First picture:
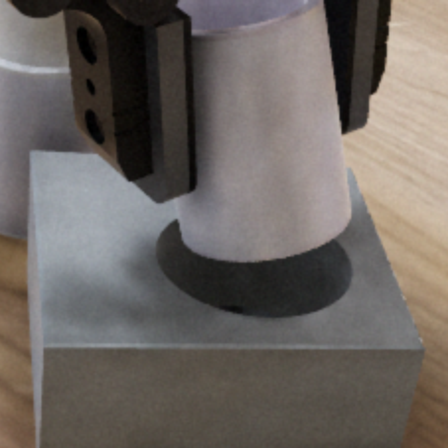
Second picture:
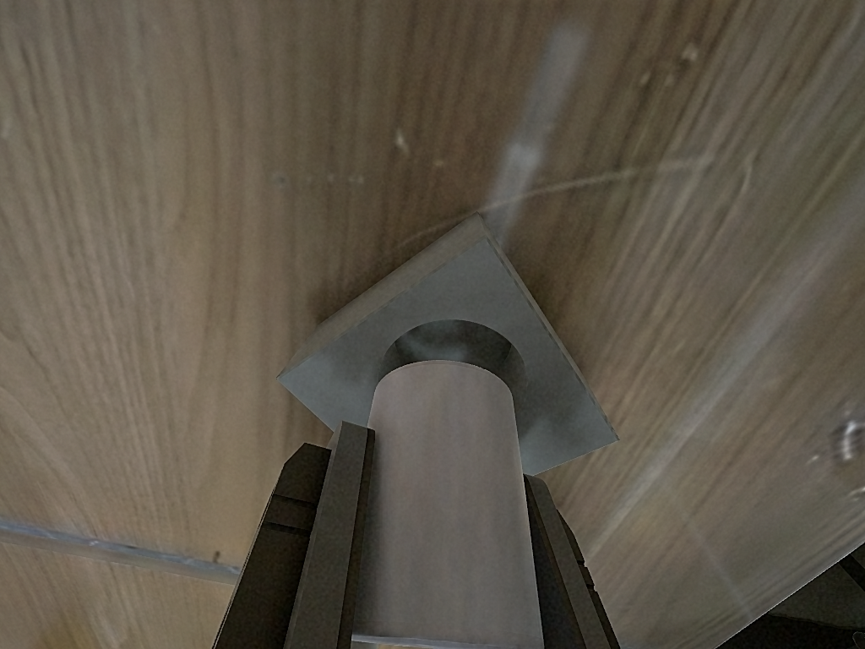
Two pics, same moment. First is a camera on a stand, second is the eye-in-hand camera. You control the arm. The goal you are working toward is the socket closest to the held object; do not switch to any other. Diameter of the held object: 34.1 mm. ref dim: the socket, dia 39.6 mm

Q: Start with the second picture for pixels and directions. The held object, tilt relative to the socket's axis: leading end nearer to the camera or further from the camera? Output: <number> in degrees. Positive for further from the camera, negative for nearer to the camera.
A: -18.2
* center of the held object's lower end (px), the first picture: [267, 224]
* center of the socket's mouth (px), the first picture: [255, 258]
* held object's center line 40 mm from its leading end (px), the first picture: [233, 26]
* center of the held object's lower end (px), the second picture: [442, 402]
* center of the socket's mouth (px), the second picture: [451, 386]
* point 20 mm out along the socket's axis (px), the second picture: [450, 443]
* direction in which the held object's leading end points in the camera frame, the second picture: [0.06, -0.71, 0.70]
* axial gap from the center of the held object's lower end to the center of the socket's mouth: 7.2 mm
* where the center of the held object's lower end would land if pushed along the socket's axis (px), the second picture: [443, 384]
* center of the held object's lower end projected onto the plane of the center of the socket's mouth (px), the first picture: [262, 254]

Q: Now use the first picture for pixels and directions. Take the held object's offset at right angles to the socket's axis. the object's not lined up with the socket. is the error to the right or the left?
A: to the right

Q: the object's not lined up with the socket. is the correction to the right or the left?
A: to the left
